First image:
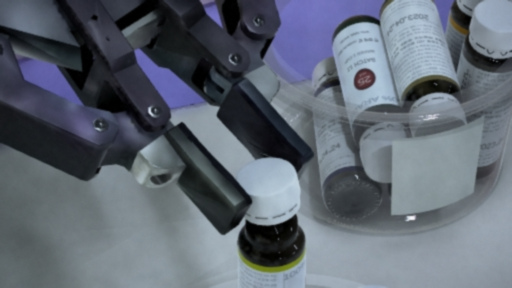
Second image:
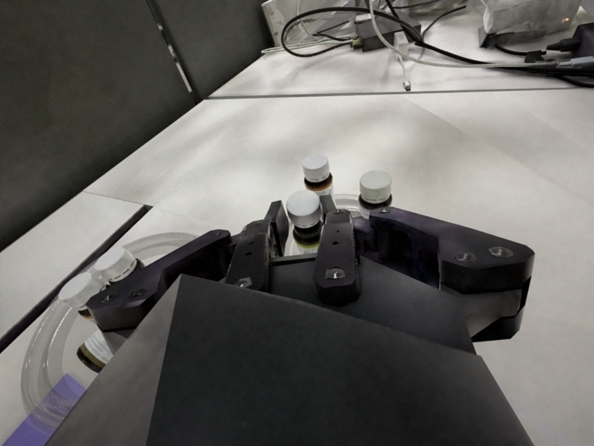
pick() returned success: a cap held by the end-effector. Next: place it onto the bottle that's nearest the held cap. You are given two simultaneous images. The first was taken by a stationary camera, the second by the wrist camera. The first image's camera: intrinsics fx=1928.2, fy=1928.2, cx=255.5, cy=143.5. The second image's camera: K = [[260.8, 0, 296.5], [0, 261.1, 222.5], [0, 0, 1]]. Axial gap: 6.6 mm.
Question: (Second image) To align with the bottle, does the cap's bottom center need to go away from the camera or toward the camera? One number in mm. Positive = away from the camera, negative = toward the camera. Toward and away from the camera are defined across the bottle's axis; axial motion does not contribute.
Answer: 0
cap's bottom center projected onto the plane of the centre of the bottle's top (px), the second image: (307, 222)
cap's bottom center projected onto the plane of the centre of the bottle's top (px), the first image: (270, 220)
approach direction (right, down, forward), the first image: [0.01, 0.75, 0.67]
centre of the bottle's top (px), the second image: (306, 221)
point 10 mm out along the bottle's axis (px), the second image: (304, 211)
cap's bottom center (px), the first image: (270, 206)
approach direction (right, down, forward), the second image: [0.20, 0.67, 0.71]
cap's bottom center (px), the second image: (305, 215)
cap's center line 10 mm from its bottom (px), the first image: (266, 184)
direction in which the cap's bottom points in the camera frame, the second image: [0.15, 0.57, 0.81]
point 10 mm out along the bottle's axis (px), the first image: (271, 199)
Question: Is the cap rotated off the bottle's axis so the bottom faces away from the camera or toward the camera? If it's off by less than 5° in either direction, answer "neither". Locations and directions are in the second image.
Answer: away
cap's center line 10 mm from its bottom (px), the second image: (303, 205)
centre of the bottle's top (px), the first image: (271, 220)
